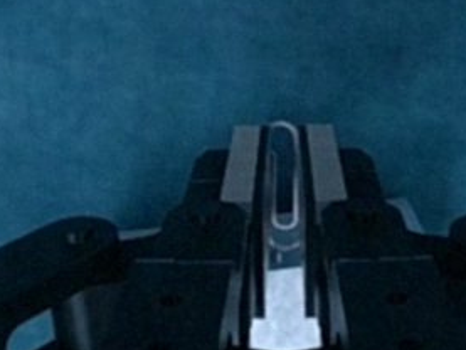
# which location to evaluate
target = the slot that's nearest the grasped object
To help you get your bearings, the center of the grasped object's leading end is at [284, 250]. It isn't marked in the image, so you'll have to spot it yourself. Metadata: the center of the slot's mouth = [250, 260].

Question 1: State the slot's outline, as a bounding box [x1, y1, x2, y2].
[218, 250, 281, 270]
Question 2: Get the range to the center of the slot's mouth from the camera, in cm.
17.2 cm
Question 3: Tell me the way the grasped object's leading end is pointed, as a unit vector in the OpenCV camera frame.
[0.01, 0.98, 0.18]
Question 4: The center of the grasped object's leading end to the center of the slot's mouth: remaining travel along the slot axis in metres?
0.002 m
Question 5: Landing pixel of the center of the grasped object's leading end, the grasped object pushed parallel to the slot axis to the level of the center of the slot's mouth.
[286, 260]
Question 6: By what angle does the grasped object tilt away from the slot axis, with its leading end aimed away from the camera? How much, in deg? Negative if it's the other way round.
-1
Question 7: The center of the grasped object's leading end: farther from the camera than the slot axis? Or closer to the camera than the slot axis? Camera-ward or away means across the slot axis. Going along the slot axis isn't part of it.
Closer
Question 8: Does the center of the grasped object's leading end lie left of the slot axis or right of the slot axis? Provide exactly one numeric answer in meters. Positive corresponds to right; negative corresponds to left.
0.008
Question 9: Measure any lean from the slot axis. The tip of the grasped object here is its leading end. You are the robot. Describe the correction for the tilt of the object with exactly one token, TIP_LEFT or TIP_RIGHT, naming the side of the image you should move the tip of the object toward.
TIP_RIGHT
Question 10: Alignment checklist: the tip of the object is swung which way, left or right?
left
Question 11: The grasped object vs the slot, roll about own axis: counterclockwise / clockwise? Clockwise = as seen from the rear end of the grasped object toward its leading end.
Clockwise
